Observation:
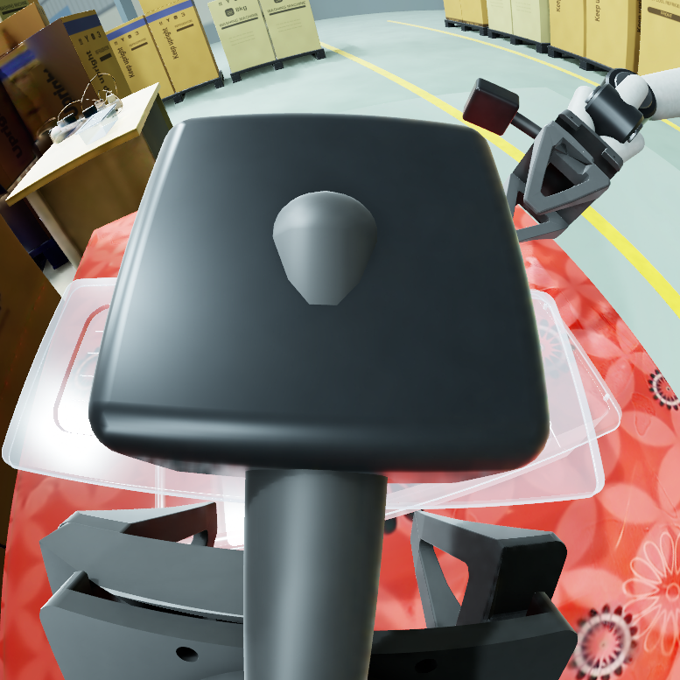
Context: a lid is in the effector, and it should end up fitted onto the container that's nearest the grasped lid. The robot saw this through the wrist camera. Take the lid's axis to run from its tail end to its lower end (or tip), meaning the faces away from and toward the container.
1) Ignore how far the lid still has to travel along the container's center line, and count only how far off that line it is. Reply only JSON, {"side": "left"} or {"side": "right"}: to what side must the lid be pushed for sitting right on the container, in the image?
{"side": "right"}
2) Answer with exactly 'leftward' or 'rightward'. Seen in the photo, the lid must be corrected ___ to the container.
rightward
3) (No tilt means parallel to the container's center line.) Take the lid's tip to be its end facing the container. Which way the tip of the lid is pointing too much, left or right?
It points too much to the left.
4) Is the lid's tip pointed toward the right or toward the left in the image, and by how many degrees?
Toward the left, 11°
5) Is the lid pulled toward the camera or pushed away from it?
pulled
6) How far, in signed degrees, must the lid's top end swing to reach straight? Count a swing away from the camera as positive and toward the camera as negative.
+8°
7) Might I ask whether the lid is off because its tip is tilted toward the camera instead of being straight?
No
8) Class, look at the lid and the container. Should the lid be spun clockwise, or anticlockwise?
anticlockwise
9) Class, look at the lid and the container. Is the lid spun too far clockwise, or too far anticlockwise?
clockwise
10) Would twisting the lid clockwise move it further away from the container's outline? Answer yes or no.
Yes
